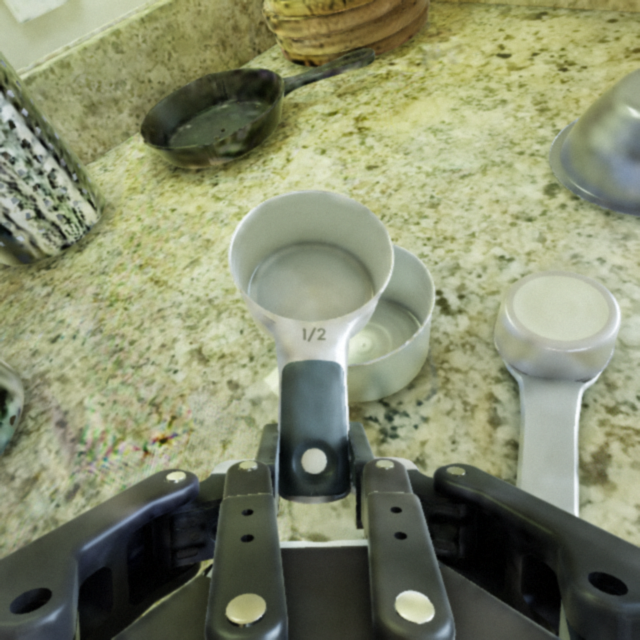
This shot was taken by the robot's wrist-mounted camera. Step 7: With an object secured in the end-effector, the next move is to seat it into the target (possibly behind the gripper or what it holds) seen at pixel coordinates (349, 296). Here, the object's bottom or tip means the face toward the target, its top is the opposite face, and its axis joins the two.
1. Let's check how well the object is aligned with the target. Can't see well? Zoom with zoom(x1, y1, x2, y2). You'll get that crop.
zoom(100, 110, 460, 470)
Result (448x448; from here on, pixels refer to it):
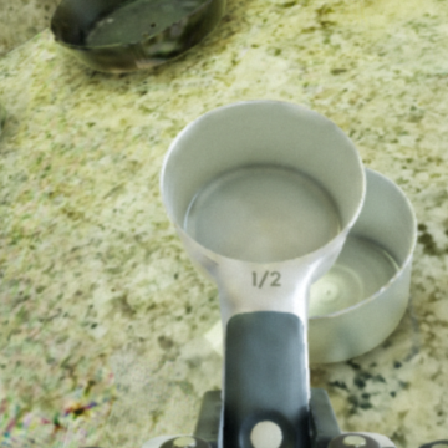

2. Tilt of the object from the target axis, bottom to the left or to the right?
left

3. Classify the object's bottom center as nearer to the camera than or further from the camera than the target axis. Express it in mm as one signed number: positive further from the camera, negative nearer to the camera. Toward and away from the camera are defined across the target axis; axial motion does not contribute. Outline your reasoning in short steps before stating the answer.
Bottom at (262, 227), target at (311, 232)
Gap along the axis ≈ 11.9 mm
Pushed straight in, it lands at (269, 245)
Its miss has a component of 0.2 px nearer to the camera
Scale that way ≈ 1.75 px/mm
Offset = 0.2 / 1.75 = 0.1 mm
So: -0.1

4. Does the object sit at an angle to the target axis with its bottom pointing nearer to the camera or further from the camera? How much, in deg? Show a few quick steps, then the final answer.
Bottom at (262, 227)
30 mm back along its center line: (262, 183)
If it were straight, that would be at (242, 173)
The difference has a component of 12.3 px nearer to the camera
At about 1.82 px/mm, that's 12.3 / 1.82 = 6.8 mm
Its top leans asin(6.8 / 30) = 13° that way, so its bottom points further from the camera
So: further, 13 degrees

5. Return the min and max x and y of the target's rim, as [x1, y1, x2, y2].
[216, 163, 413, 316]

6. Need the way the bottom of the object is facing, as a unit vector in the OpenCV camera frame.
[-0.02, 0.48, 0.88]

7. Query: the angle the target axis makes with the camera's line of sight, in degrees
42 degrees

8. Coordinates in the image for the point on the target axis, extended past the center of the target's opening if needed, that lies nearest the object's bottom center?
(305, 213)
